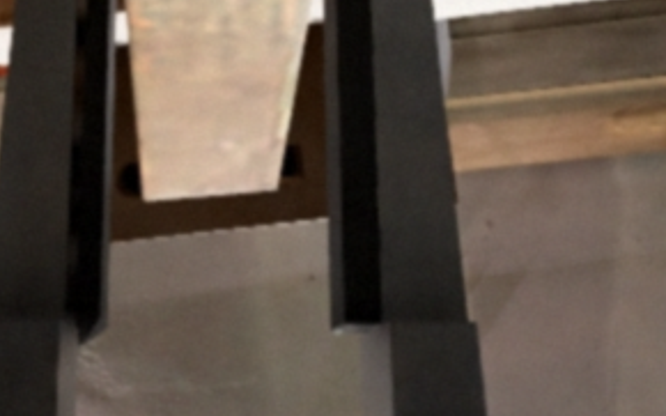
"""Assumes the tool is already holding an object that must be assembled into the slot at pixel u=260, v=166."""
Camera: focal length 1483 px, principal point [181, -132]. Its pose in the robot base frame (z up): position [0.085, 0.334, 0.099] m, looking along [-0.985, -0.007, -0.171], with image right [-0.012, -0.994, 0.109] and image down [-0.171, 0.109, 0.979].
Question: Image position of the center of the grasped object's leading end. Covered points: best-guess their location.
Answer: [208, 178]

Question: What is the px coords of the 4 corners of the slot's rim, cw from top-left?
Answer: [216, 153], [300, 144], [305, 179], [220, 189]

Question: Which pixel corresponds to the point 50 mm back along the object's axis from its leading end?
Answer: [214, 56]

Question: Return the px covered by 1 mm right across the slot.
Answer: 3.3

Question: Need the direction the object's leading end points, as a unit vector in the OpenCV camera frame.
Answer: [0.00, 0.48, 0.88]

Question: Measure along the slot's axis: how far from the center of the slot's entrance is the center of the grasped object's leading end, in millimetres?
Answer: Can't tell exactly from nearly end-on: about 193 to 239 mm. A side view would help.

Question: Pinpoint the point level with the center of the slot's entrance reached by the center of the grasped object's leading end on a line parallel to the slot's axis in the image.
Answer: [204, 152]

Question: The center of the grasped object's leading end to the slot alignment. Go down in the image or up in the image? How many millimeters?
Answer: Down, 4 mm

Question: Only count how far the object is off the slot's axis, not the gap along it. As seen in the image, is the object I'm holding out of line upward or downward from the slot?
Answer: upward

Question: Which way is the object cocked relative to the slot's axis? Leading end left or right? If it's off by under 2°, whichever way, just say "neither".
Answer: neither

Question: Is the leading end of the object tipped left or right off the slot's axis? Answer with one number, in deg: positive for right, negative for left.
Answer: -1

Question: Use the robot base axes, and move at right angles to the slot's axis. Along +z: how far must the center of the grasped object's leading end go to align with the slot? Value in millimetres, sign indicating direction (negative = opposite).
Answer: 6

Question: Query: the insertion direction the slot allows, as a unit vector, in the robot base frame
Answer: [-1.00, 0.00, 0.00]

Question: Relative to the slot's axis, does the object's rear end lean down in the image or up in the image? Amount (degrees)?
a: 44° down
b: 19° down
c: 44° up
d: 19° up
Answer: d

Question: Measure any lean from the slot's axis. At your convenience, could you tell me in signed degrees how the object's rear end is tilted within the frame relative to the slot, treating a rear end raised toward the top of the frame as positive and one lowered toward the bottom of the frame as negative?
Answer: +19°

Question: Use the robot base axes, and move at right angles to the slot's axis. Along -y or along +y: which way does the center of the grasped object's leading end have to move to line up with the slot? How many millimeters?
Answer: -y, 17 mm

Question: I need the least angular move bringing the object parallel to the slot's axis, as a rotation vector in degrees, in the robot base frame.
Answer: [0, -19, 3]
